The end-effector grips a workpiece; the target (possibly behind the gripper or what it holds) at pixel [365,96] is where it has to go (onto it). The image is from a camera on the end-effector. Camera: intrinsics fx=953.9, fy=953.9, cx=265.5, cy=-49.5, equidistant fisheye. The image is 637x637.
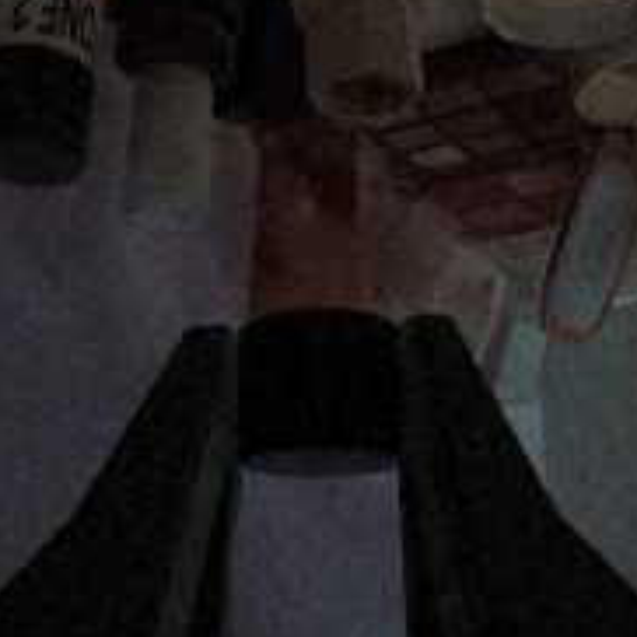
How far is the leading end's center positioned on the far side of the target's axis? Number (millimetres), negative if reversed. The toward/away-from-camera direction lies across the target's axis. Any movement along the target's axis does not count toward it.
+0.4
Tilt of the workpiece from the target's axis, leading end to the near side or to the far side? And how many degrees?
6° to the far side
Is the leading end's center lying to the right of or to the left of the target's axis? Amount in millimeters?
6.3 mm left
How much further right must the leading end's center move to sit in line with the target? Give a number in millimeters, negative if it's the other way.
+6.3
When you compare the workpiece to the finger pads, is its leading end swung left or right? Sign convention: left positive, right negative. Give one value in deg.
0
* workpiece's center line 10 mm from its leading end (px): [320, 414]
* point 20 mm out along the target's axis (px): [370, 242]
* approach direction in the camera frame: [0.01, -0.81, 0.58]
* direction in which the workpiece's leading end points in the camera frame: [0.01, -0.75, 0.66]
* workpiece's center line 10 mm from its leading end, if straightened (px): [319, 415]
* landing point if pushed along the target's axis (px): [317, 99]
